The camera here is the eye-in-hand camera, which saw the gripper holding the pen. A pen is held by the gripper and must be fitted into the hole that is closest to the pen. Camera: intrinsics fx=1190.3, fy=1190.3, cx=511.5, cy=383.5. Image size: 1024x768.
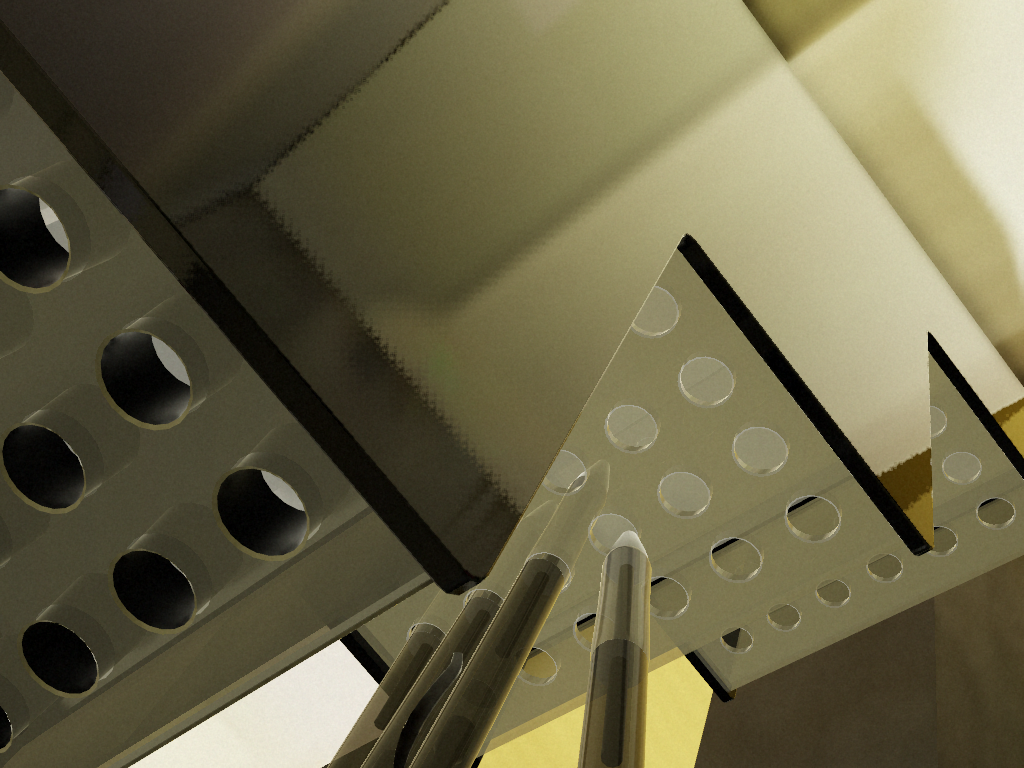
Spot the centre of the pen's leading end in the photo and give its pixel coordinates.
[629, 536]

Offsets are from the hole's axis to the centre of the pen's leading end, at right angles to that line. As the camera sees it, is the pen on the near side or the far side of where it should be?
the near side

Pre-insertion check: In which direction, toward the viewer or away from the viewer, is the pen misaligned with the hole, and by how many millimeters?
Toward the viewer, 3.2 mm

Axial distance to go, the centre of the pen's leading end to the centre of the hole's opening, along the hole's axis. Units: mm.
2.3 mm

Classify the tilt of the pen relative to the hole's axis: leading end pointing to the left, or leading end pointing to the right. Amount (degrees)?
8° left

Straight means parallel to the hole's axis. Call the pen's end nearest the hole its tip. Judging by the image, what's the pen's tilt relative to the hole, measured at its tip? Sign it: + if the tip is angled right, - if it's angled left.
-8°

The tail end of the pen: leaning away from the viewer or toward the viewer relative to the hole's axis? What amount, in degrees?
9° toward

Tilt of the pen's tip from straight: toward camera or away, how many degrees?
Away, 9°

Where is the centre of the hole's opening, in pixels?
[613, 535]

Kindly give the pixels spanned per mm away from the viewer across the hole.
3.7

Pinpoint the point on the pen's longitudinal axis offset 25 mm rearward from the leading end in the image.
[625, 587]

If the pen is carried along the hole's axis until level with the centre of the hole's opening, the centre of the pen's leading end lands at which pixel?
[631, 531]

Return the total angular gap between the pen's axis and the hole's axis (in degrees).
12
